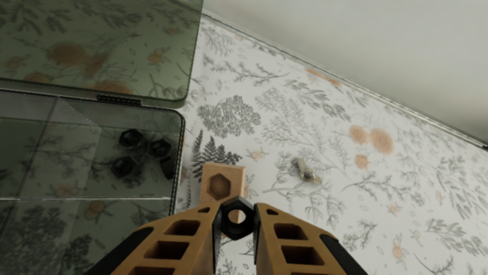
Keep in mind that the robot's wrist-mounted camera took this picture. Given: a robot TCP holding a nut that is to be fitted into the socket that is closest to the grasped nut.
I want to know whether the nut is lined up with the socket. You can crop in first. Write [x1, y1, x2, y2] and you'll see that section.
[160, 115, 320, 275]
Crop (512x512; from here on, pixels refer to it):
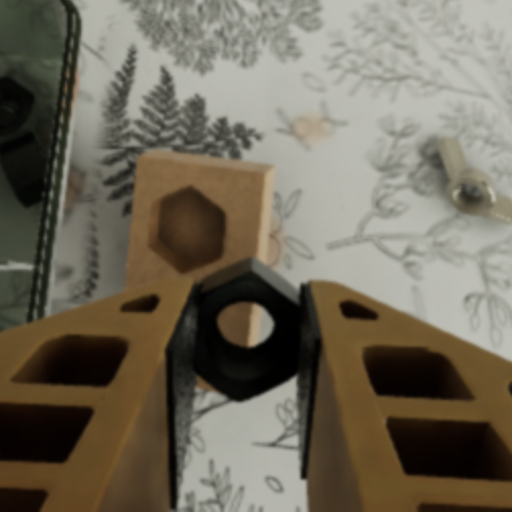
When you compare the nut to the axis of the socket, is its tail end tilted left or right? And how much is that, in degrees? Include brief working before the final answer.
Leading end at (246, 314)
10 mm back along its center line: (244, 337)
If it were straight, that would be at (231, 341)
The difference has a component of 12.7 px right
At about 6.32 px/mm, that's 12.7 / 6.32 = 2.0 mm
Its tail end leans asin(2.0 / 10) = 12° that way, so its leading end points left
Answer: 12° right
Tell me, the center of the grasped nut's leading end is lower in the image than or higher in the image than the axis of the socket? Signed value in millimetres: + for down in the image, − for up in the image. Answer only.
3.4
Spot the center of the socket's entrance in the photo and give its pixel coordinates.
(186, 229)
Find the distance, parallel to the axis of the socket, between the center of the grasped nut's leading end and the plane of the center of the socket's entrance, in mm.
35.7 mm
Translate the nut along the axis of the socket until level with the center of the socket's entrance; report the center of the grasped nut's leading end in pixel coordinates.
(281, 249)
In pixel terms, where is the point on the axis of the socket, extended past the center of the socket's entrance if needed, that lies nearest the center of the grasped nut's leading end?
(119, 284)
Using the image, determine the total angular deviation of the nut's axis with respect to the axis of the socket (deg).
12
